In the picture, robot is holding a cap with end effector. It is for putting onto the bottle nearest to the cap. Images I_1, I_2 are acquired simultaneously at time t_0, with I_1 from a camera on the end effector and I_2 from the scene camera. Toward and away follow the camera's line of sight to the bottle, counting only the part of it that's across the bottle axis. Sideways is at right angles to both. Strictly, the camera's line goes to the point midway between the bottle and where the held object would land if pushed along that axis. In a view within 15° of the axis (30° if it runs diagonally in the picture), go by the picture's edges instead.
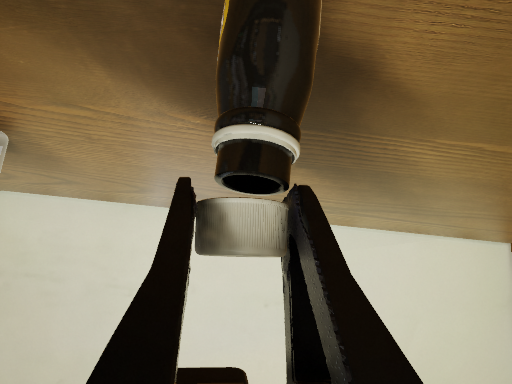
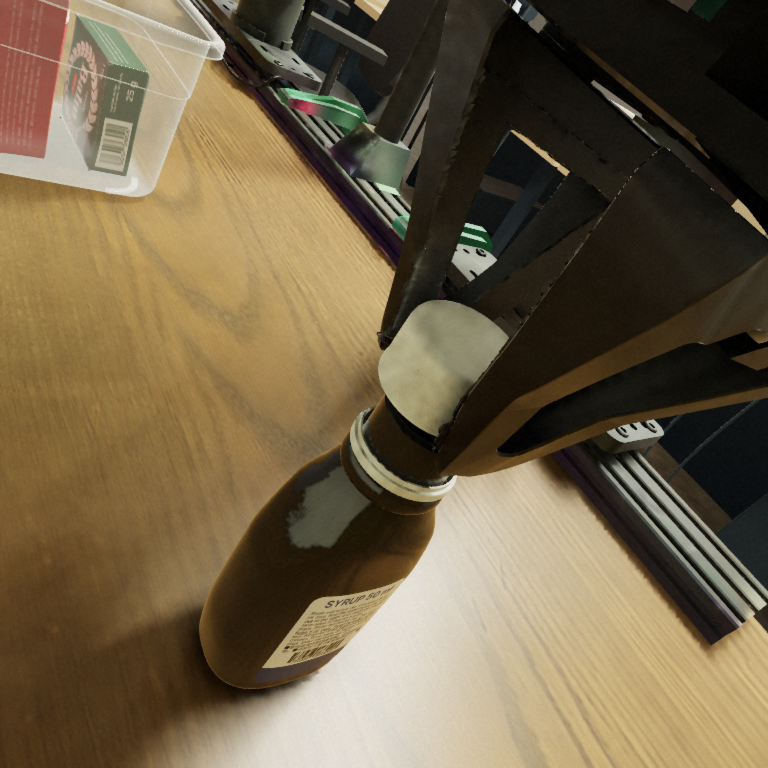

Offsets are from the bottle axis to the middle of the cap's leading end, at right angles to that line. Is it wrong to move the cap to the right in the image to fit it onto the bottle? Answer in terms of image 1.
No
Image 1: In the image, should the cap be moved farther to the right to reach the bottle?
Yes
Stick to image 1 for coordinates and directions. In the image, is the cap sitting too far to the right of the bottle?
No
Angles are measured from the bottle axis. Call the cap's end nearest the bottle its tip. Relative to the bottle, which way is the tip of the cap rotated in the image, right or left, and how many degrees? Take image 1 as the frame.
Left, 5 degrees
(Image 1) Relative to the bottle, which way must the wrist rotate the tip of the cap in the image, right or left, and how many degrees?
Right, 5 degrees
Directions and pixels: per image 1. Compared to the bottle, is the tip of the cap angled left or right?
Left.
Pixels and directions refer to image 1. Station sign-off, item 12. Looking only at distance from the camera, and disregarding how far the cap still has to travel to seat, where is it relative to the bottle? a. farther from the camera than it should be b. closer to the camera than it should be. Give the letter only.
a
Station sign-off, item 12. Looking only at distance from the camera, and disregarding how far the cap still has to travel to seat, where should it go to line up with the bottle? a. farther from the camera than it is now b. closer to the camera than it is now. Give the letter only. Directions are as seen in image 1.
b
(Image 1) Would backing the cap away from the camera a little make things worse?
Yes
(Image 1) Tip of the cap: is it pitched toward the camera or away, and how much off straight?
Toward, 5°
